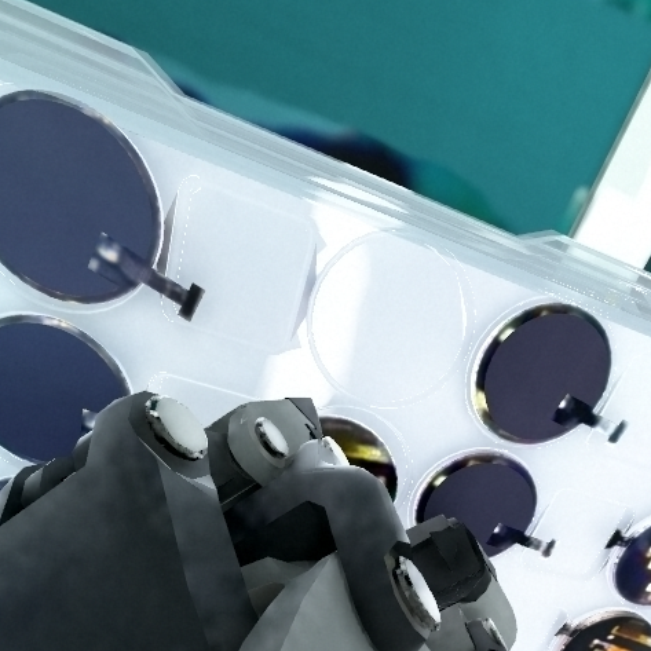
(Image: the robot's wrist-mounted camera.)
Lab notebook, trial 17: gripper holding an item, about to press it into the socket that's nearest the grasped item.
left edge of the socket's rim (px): (266, 486)
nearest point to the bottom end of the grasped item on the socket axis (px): (340, 484)
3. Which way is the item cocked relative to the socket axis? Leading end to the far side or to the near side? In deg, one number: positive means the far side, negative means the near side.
2
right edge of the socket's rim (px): (411, 468)
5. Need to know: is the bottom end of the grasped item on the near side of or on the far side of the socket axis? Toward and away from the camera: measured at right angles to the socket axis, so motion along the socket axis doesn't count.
near side
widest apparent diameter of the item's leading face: 143 px
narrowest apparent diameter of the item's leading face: 129 px
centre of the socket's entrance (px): (339, 477)
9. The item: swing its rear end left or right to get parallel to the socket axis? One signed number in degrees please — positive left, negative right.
-5
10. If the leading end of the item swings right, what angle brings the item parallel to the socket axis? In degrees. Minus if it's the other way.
-5
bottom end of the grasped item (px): (326, 482)
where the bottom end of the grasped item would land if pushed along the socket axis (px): (325, 474)
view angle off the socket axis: 26°
